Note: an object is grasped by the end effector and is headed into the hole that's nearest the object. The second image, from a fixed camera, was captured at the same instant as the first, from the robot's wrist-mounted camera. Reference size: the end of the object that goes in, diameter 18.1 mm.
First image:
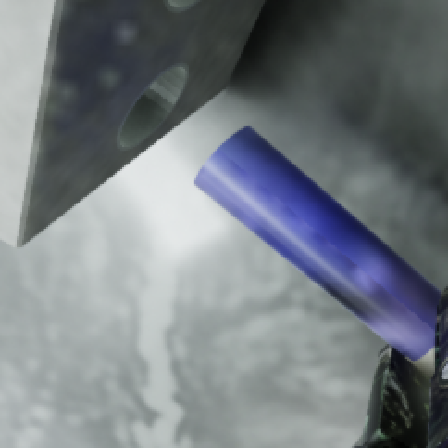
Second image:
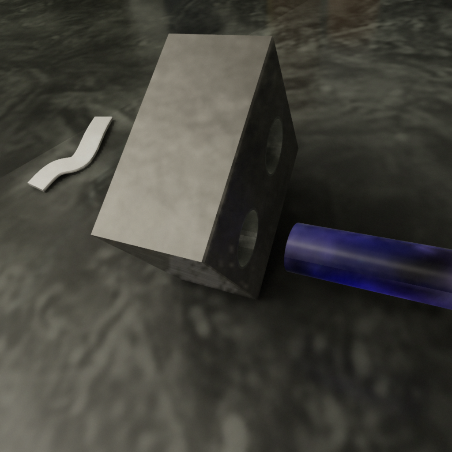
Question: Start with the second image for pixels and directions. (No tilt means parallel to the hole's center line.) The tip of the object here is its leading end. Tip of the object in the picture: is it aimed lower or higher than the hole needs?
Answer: lower
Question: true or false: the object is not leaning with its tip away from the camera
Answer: false
